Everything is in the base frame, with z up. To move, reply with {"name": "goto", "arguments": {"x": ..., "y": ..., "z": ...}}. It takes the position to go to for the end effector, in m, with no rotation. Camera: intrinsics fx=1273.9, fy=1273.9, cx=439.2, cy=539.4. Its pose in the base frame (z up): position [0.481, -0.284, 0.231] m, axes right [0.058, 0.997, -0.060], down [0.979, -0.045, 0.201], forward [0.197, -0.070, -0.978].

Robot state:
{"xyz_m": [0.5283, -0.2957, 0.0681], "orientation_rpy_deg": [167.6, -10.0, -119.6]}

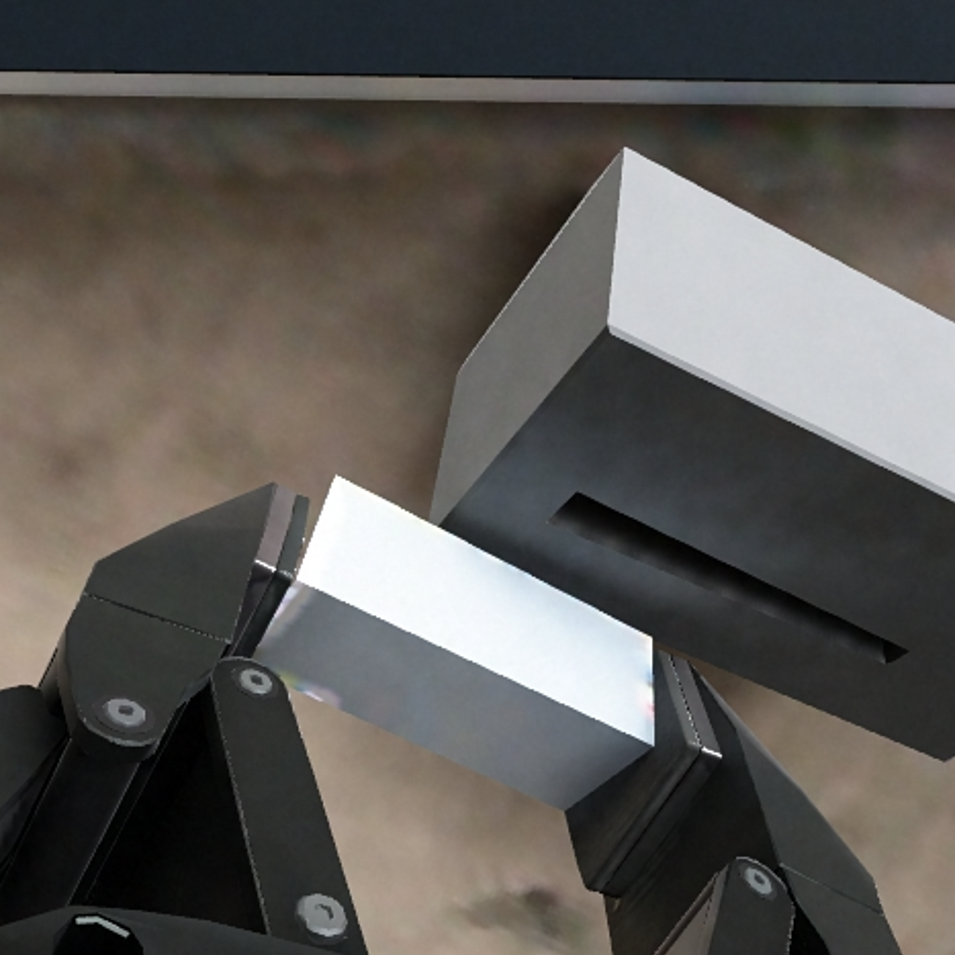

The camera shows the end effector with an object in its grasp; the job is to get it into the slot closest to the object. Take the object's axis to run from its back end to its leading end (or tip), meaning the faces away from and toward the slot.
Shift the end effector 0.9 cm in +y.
{"name": "goto", "arguments": {"x": 0.5283, "y": -0.2867, "z": 0.0681}}
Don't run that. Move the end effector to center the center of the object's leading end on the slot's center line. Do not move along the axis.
{"name": "goto", "arguments": {"x": 0.5352, "y": -0.2648, "z": 0.0679}}
